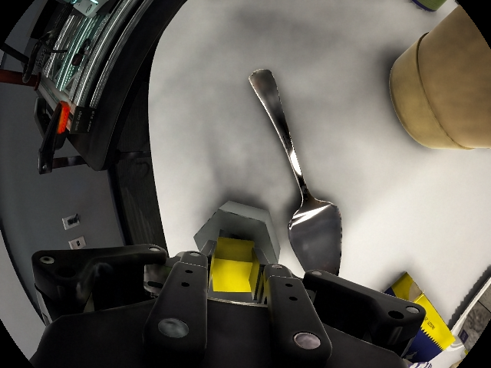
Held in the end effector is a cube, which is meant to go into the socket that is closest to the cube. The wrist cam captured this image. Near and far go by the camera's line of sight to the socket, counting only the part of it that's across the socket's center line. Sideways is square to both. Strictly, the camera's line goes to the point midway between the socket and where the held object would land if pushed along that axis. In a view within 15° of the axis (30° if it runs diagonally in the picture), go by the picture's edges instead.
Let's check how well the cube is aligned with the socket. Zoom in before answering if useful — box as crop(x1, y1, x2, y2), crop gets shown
crop(170, 200, 270, 300)
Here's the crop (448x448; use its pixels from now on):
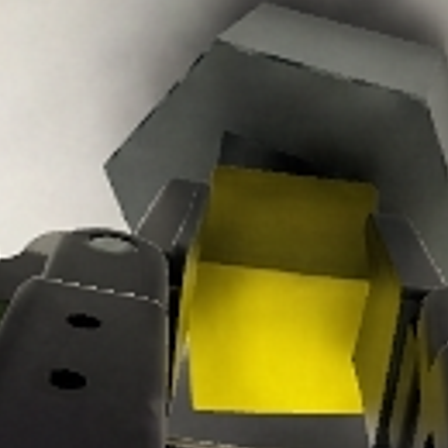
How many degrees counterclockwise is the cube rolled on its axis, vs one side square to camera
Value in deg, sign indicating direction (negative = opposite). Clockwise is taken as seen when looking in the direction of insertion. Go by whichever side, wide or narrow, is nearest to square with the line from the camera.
6
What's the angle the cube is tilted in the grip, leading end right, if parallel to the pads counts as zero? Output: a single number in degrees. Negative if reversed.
2
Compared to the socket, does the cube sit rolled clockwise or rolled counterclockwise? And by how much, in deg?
9° counterclockwise
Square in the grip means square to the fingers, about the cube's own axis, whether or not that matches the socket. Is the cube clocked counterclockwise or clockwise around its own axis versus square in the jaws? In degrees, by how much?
8° counterclockwise
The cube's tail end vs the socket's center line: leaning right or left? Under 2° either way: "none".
right
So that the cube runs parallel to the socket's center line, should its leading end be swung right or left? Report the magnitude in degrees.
12° right
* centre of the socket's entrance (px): (283, 229)
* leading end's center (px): (293, 244)
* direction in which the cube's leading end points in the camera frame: [0.04, -0.22, 0.97]
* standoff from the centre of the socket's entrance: 0.0037 m
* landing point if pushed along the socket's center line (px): (299, 234)
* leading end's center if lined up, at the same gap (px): (277, 239)
